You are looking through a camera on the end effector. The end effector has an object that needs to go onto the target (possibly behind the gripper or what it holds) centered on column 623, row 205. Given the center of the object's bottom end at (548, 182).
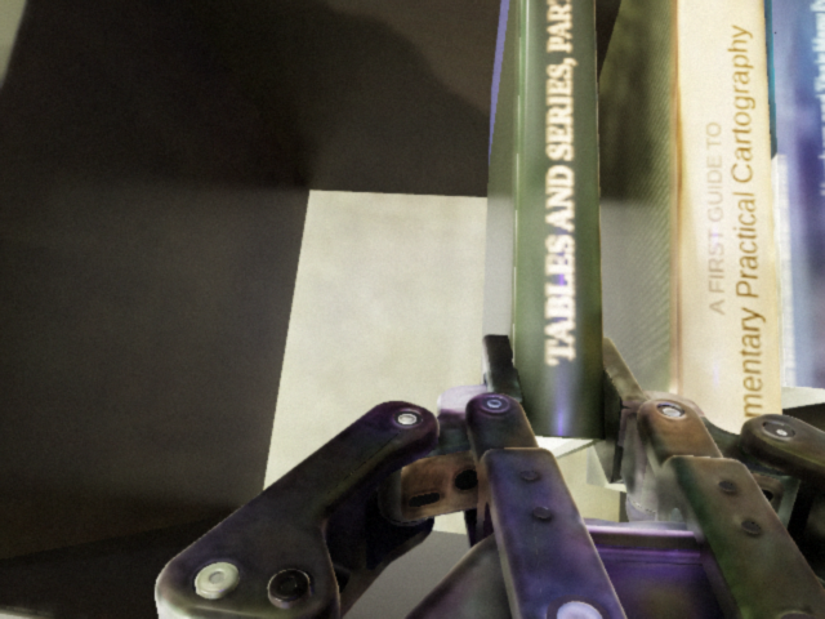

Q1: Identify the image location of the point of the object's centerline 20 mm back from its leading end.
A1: (500, 181)

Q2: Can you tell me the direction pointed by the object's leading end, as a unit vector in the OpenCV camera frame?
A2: [1.00, 0.05, -0.07]

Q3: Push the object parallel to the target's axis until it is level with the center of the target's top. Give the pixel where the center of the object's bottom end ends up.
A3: (632, 186)

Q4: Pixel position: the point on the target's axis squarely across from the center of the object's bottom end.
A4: (544, 202)

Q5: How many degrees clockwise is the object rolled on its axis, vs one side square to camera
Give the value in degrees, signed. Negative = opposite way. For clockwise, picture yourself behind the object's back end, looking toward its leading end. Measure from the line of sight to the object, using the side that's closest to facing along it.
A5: -30

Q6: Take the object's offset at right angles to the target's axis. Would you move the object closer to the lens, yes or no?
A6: No

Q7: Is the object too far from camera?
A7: No

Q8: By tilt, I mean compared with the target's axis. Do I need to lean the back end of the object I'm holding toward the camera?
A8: No.

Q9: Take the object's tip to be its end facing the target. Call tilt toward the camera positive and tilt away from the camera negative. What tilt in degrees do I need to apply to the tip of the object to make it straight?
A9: +4°

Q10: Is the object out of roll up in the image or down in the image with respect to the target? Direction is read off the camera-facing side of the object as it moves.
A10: up
